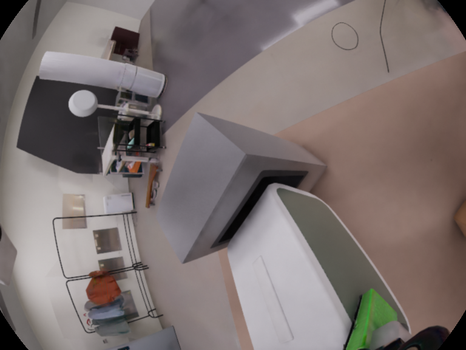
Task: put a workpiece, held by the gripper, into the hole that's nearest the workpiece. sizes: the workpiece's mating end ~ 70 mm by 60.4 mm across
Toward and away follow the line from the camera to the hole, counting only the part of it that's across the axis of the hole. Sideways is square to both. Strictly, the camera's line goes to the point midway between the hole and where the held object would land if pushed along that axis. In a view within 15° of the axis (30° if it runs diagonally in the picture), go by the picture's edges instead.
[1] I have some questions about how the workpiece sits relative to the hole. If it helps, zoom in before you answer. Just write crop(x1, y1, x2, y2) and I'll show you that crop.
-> crop(170, 60, 460, 350)
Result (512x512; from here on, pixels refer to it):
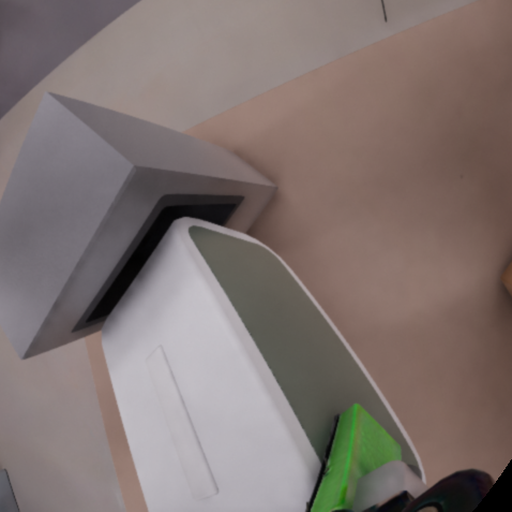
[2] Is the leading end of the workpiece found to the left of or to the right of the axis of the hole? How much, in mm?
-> 0.0 mm
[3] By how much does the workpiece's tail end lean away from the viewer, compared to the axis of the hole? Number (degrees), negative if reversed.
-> -25
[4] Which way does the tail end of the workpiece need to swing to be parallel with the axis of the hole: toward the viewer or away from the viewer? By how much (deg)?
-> 25° away
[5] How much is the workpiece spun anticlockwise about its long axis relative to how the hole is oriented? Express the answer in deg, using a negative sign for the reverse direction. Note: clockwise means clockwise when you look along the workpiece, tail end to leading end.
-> 1
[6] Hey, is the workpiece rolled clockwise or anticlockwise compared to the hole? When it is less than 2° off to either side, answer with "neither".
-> neither
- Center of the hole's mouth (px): [170, 259]
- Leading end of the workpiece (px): [185, 274]
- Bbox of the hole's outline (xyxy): [83, 203, 237, 323]
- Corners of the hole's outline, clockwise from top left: [164, 205], [237, 203], [172, 288], [83, 323]
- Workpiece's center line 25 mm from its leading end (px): [207, 315]
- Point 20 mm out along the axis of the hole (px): [199, 289]
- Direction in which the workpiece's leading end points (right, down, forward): [-0.22, -0.55, 0.81]
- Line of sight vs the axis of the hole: 73°
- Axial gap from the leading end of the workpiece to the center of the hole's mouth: 9.8 mm
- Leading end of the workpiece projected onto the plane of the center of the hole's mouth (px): [171, 260]
